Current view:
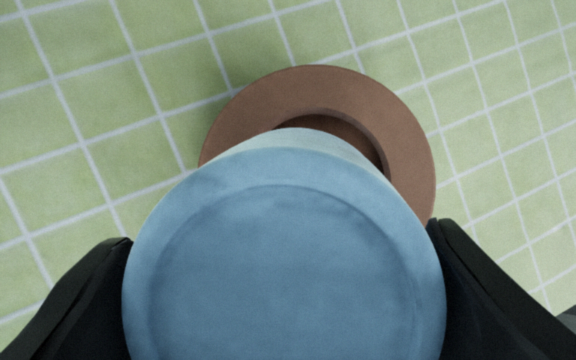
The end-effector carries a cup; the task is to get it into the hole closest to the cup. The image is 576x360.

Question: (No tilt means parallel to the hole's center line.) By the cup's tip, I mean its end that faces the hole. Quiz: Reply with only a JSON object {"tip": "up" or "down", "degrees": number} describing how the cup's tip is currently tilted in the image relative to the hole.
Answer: {"tip": "up", "degrees": 2}

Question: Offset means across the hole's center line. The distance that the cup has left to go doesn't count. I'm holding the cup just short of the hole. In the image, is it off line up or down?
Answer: down

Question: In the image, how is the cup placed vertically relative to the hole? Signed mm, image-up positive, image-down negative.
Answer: -13 mm

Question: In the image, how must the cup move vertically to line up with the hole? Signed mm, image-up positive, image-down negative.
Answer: +13 mm

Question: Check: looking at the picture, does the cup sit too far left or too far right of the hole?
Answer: Too far left

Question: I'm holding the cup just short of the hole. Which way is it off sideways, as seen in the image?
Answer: Left.

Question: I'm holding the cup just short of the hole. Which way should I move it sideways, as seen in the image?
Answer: Right.

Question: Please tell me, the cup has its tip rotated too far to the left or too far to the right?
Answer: Too far to the left.

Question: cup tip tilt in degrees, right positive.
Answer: -5
